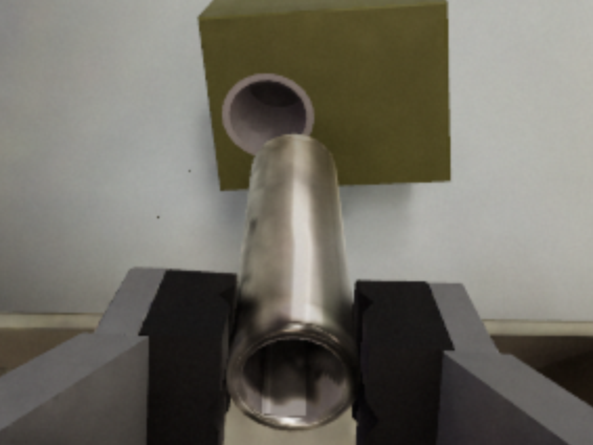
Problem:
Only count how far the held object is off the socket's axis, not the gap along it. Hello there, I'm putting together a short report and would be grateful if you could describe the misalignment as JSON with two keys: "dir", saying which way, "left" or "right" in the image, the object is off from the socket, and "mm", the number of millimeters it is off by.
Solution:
{"dir": "right", "mm": 8.1}
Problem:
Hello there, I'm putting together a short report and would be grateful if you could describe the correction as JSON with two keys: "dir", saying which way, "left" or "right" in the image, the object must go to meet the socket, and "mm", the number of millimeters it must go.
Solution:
{"dir": "left", "mm": 8.1}
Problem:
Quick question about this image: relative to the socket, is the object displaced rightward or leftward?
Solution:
It's displaced rightward.
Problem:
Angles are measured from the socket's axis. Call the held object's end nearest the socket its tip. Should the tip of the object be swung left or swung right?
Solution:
It should be swung right.
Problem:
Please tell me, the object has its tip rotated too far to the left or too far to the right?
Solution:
Too far to the left.
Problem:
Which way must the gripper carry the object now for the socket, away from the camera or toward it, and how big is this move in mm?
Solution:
Away from the camera, 1.7 mm.
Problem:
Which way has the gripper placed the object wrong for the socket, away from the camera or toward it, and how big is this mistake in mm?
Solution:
Toward the camera, 1.7 mm.
